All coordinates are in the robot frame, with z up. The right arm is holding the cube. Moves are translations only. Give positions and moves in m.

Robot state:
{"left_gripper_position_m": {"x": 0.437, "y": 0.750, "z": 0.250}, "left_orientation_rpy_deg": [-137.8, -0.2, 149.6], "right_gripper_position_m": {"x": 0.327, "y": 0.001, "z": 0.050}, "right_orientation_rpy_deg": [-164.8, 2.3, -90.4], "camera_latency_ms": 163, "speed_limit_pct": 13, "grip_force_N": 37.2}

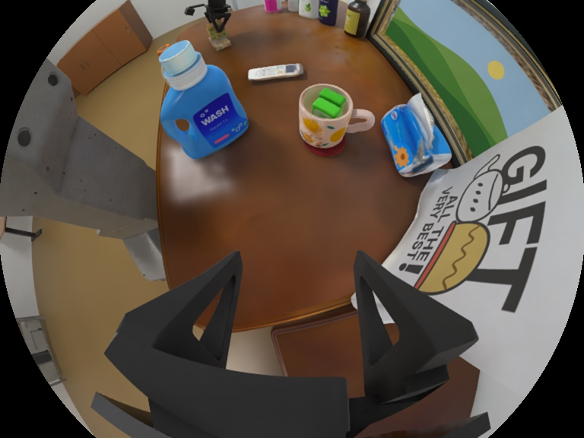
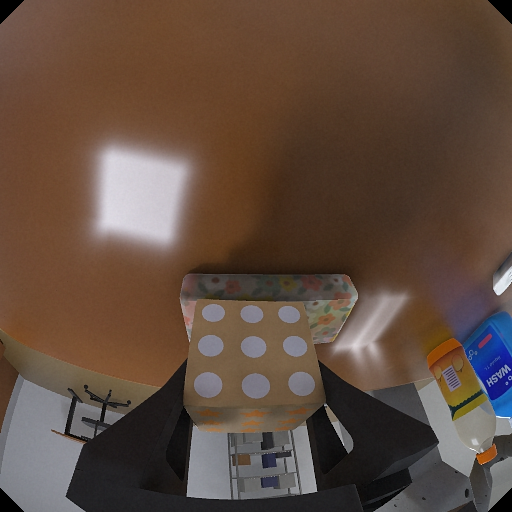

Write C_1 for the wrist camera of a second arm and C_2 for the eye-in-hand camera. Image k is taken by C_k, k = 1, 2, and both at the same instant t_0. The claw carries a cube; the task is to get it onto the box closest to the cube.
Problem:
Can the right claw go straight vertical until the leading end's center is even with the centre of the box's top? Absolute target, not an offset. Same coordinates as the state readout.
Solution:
{"x": 0.327, "y": 0.001, "z": 0.044}

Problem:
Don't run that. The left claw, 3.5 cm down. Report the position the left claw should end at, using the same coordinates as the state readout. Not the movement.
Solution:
{"x": 0.437, "y": 0.750, "z": 0.215}
